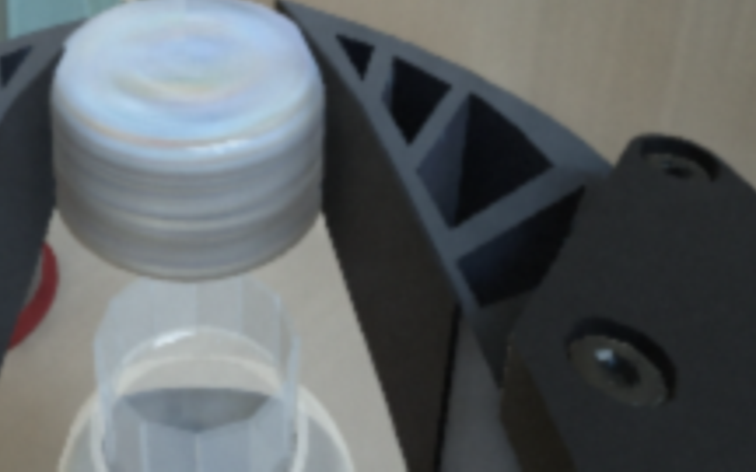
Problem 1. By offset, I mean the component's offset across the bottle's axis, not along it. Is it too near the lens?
Yes
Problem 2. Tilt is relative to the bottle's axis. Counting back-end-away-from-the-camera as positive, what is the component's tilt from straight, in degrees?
-4 degrees
